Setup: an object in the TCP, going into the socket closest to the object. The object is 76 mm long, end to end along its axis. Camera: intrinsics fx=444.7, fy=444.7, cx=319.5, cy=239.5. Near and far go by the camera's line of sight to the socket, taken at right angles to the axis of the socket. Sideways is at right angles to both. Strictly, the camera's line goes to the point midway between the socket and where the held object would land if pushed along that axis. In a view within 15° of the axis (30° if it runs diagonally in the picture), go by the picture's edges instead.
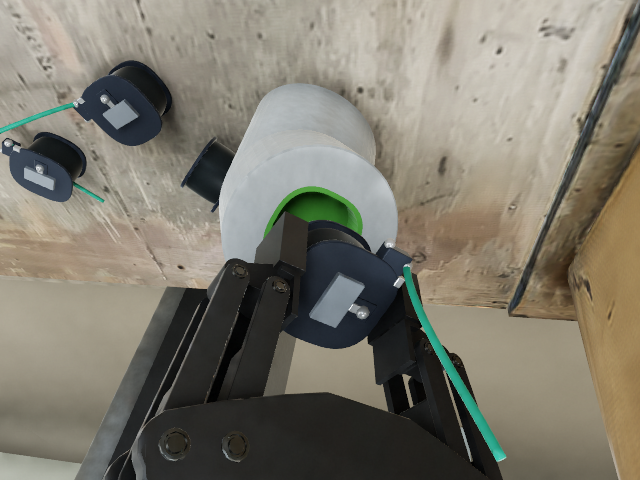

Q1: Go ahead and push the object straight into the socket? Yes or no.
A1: No. Swing the object's back end 4° right, pivoting on its leading end. Shift the object 2.2 mm right and 0.9 mm to the near side. Then slide it straight in.
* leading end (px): (322, 264)
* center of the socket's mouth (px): (313, 235)
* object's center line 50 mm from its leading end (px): (361, 364)
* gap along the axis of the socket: 21.2 mm
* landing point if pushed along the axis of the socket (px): (309, 240)
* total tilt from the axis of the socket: 4°
